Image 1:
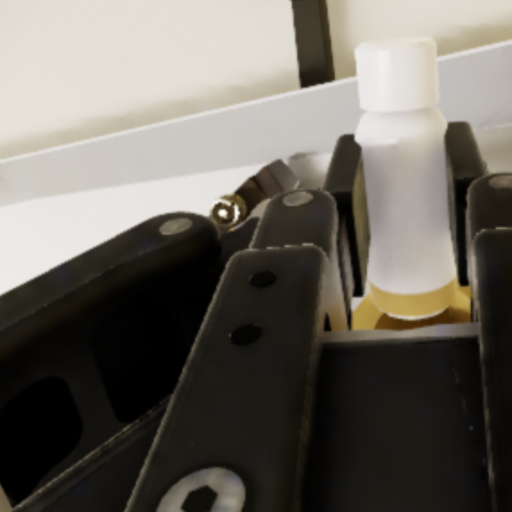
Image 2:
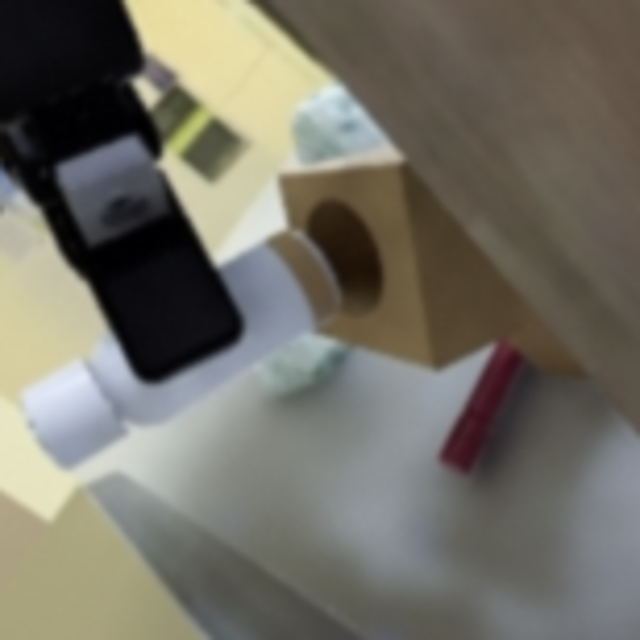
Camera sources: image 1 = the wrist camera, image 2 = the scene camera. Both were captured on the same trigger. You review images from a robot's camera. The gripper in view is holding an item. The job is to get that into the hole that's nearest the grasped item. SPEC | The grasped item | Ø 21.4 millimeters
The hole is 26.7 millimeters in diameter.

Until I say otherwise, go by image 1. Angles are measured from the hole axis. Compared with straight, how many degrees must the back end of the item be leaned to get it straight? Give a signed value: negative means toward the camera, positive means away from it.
-4°
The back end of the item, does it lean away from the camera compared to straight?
Yes
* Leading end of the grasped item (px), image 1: [414, 299]
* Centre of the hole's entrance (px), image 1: [422, 321]
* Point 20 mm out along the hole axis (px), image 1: [396, 258]
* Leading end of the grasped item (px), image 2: [314, 269]
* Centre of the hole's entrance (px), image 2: [341, 259]
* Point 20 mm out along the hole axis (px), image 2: [262, 287]
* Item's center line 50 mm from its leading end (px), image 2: [103, 396]
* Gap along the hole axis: 7.0 mm
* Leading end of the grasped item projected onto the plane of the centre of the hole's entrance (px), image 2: [341, 260]
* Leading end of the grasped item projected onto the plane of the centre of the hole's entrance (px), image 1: [423, 321]
